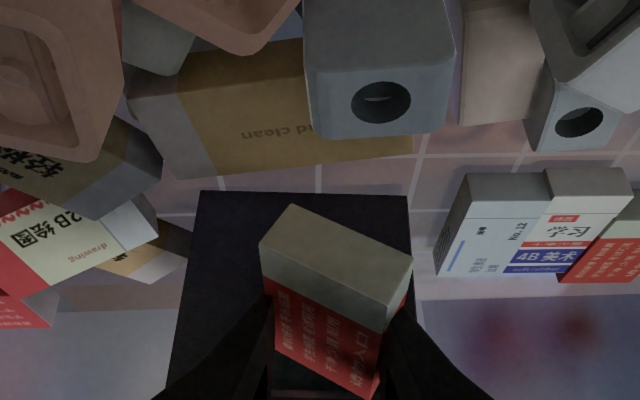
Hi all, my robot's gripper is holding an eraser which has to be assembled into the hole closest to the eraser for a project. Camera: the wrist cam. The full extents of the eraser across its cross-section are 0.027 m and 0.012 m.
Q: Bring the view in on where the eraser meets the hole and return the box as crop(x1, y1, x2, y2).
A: crop(210, 180, 430, 400)
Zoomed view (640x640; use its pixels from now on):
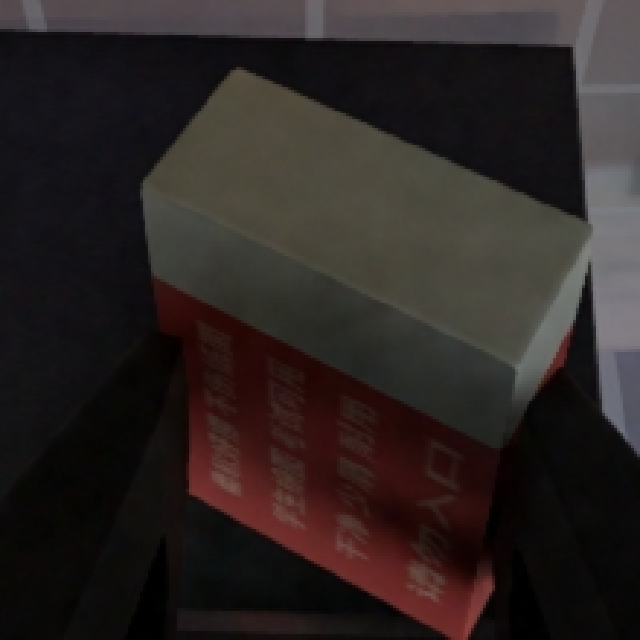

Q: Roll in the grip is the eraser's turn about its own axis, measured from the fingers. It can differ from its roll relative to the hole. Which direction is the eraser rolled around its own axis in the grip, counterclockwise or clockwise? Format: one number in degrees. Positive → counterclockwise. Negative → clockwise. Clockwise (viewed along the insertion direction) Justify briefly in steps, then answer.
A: Across its leading end, its midline runs from (216, 434) to (496, 584)
Square in the fingers, that would run from (192, 503) to (511, 511)
So it's rolled about 28° clockwise
Answer: -28

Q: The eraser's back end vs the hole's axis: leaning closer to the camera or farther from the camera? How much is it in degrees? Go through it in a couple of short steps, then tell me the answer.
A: If it were straight, the eraser would be seen about 18° from end-on
It's seen about 25° from end-on
Its back end leans 25 - 18 = 7° farther from the camera, so its leading end points closer to the camera
Answer: farther, 7 degrees

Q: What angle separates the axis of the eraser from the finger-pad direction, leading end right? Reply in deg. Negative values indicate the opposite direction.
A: 0

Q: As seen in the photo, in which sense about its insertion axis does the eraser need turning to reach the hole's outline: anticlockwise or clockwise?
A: anticlockwise

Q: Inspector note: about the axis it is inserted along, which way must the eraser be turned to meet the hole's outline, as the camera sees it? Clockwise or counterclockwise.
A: counterclockwise

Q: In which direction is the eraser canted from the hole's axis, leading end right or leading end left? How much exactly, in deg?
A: right, 1 degree

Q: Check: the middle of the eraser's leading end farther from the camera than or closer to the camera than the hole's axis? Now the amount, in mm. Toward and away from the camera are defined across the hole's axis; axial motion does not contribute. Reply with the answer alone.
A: farther, 0.2 mm

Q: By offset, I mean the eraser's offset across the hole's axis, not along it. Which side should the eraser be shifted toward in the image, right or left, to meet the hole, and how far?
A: Left, 0.8 mm

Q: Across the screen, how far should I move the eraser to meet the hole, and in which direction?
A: 0.8 mm to the left
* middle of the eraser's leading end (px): (351, 507)
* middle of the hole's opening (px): (341, 523)
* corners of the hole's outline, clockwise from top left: (173, 434), (511, 444), (519, 618), (160, 608)
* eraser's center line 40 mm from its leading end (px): (364, 239)
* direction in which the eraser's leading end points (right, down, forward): [0.00, 0.65, 0.76]
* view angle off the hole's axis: 17 degrees
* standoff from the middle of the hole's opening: 4.1 mm
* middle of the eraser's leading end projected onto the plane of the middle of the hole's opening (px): (350, 522)
